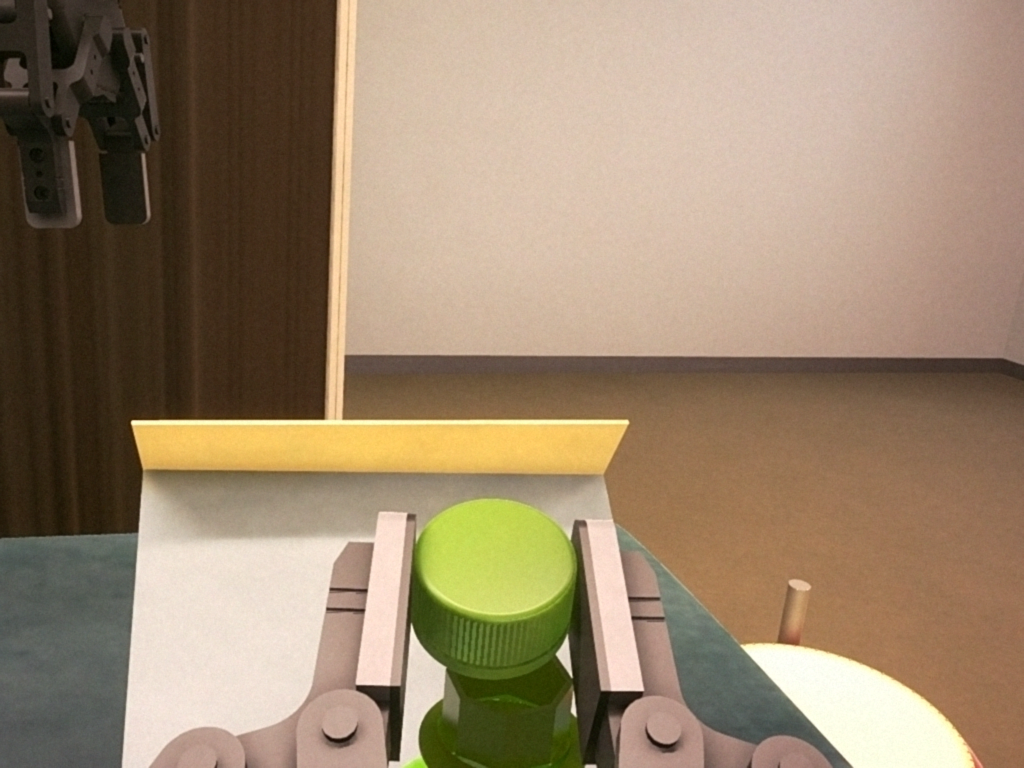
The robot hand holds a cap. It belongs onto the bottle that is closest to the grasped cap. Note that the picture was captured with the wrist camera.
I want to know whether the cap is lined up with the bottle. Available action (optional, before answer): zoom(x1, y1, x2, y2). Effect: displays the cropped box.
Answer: zoom(320, 428, 660, 768)
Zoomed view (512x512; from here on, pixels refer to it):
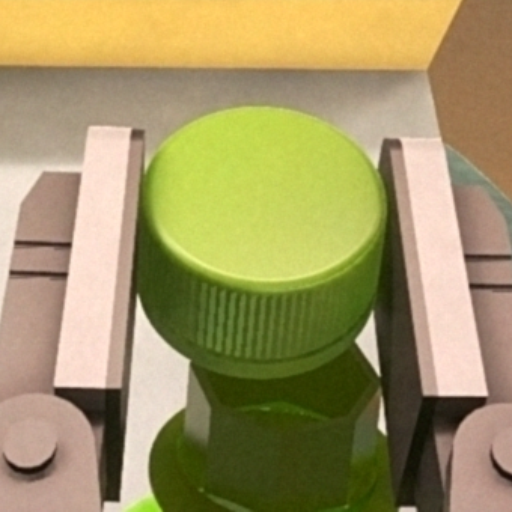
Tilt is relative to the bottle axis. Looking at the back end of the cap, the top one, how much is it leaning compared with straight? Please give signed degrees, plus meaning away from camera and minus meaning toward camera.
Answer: -20.6°
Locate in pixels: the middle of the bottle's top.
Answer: (286, 372)
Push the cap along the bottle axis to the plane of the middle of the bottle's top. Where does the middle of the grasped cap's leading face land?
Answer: (248, 367)
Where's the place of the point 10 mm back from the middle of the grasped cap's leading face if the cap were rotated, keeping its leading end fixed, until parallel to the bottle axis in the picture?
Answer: (263, 203)
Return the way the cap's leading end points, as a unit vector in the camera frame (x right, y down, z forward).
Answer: [-0.08, 0.80, 0.60]
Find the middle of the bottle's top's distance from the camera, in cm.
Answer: 17.9 cm
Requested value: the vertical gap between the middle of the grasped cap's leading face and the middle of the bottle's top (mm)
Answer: 13
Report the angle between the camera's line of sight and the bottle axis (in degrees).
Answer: 55.8
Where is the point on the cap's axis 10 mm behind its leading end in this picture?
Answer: (261, 222)
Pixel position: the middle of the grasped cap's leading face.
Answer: (256, 275)
